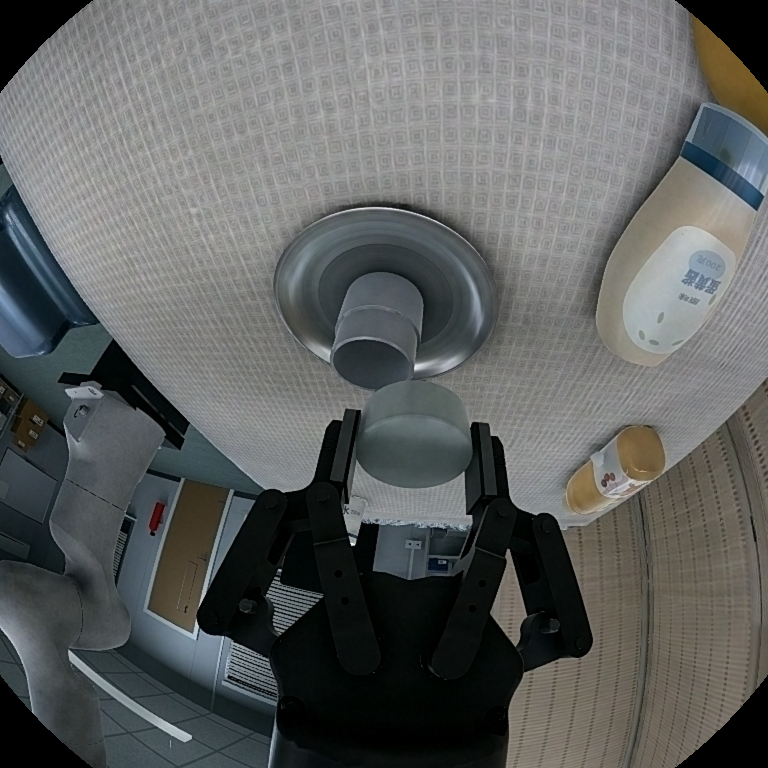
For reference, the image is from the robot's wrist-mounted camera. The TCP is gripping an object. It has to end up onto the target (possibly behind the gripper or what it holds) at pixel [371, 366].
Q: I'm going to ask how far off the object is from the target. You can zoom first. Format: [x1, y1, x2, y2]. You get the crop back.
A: [250, 180, 570, 500]
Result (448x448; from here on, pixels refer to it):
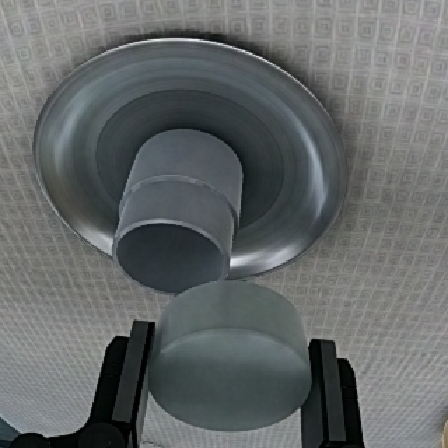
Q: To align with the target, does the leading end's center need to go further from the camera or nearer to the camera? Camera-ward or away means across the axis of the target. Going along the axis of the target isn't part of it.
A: Nearer
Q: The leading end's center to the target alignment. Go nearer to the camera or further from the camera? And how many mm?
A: 1.6 mm nearer
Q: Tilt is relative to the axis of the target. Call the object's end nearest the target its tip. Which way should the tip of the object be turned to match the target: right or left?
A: Right
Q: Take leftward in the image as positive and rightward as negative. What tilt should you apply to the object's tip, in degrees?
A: -2°
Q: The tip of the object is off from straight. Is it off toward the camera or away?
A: away
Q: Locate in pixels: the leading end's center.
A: (230, 338)
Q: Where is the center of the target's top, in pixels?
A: (169, 261)
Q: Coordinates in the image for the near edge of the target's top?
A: (172, 219)
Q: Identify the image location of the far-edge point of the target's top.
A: (168, 295)
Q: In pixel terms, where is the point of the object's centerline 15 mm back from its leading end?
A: (229, 372)
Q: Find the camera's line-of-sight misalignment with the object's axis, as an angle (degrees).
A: 46
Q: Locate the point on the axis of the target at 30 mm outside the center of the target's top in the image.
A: (156, 330)
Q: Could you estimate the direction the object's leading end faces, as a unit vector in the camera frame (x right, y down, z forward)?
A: [0.09, -0.64, 0.76]
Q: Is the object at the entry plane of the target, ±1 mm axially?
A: No
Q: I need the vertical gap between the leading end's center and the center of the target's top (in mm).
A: 28.1
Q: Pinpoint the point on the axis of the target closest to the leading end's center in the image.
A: (157, 325)
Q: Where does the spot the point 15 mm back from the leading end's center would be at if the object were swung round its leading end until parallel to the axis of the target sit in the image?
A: (226, 377)
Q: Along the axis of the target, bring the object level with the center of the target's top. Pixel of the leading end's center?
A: (236, 273)
